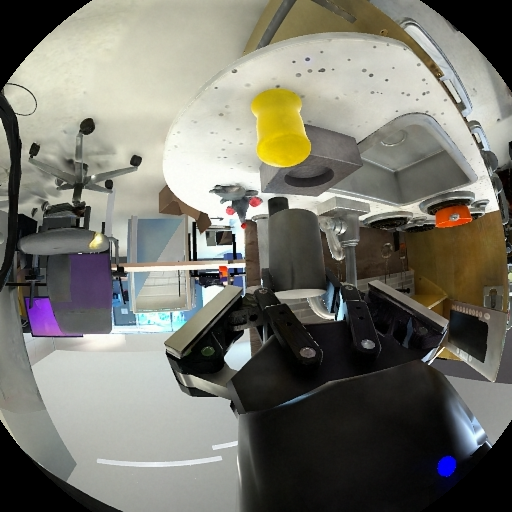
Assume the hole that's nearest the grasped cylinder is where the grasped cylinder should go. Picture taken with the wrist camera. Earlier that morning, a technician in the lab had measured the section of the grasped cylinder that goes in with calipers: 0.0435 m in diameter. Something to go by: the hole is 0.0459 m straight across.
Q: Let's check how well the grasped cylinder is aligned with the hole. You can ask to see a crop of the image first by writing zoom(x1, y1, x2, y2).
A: zoom(210, 130, 410, 330)
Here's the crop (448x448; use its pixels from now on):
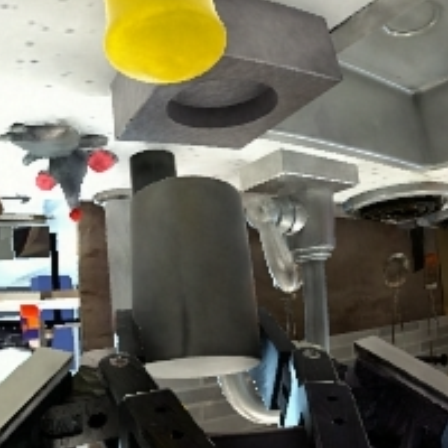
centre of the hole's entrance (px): (222,106)
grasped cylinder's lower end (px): (185,205)
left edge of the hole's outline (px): (166,112)
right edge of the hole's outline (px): (278,101)
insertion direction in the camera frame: [-0.06, -0.99, 0.09]
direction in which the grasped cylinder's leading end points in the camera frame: [-0.01, -0.94, 0.35]
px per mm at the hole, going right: 2.5
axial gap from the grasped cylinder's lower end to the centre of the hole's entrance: 40 mm
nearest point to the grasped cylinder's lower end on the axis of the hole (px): (236,201)
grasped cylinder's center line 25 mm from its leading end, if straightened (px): (191,271)
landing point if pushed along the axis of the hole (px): (174,110)
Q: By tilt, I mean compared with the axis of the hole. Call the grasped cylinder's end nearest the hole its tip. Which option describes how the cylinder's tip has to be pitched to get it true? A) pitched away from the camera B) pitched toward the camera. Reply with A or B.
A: B
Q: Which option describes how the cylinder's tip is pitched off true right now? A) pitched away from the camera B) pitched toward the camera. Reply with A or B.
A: A
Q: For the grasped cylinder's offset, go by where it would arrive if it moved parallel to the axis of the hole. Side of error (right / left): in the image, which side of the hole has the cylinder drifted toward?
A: Left
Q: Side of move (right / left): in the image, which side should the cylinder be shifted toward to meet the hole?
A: Right
